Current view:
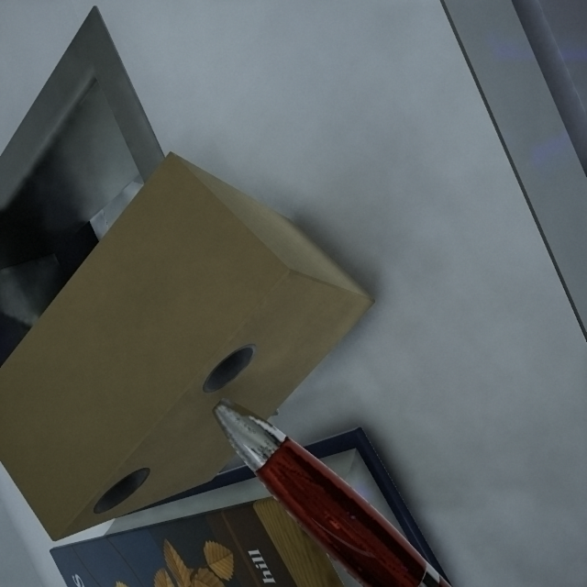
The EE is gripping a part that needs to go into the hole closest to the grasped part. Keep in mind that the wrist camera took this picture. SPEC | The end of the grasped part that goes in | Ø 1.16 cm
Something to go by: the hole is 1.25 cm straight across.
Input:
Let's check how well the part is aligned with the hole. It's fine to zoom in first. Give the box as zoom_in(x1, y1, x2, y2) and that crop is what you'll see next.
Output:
zoom_in(70, 297, 360, 587)
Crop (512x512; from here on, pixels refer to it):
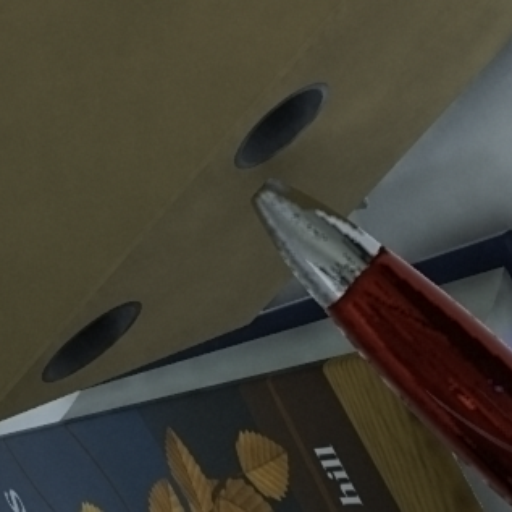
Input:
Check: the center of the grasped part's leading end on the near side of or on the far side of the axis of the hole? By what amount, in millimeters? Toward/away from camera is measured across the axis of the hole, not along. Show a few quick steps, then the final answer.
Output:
Leading end at [259, 188], hole at [282, 126]
Gap along the axis ≈ 3.7 mm
Pushed straight in, it lands at [240, 165]
Its miss has a component of 1.9 px to the far side
Scale that way ≈ 2.64 px/mm
Offset = 1.9 / 2.64 = 0.7 mm
So: far side, 0.7 mm
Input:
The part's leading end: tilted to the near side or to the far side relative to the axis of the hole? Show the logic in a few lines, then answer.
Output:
If it were straight, the part would be seen about 73° from end-on
It's seen about 89° from end-on
Its back end leans 89 - 73 = 16° to the far side, so its leading end points to the near side
So: near side
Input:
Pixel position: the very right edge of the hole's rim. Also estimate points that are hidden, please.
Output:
[322, 91]
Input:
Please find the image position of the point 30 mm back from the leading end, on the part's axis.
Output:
[446, 365]
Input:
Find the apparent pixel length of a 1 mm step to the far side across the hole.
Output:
2.7
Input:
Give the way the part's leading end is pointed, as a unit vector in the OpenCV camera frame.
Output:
[-0.73, -0.68, 0.05]
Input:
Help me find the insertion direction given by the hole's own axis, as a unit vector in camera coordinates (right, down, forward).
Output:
[-0.66, -0.67, 0.34]
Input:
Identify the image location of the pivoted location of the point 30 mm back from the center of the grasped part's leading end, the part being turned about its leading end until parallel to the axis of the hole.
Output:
[431, 390]
